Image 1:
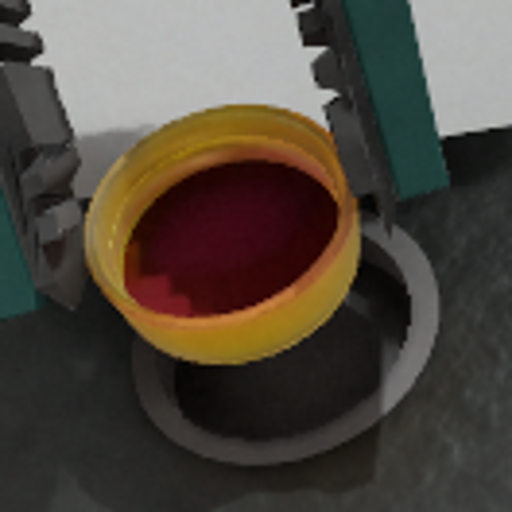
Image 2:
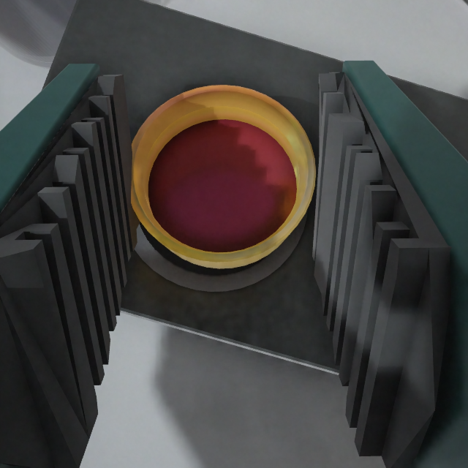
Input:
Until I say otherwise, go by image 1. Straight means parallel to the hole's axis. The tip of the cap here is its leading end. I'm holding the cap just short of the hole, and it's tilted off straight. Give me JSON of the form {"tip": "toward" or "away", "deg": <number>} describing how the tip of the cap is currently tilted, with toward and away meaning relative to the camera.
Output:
{"tip": "away", "deg": 5}

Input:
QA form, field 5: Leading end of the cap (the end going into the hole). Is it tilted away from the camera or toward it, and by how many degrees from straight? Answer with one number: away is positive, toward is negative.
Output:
5°

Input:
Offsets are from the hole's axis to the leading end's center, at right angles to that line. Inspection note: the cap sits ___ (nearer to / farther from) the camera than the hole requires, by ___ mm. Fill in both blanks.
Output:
Farther from, 2.2 mm

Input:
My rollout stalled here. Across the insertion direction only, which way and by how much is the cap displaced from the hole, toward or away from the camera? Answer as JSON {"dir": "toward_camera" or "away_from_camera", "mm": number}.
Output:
{"dir": "away_from_camera", "mm": 2.2}

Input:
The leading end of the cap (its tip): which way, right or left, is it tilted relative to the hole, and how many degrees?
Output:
Left, 5°
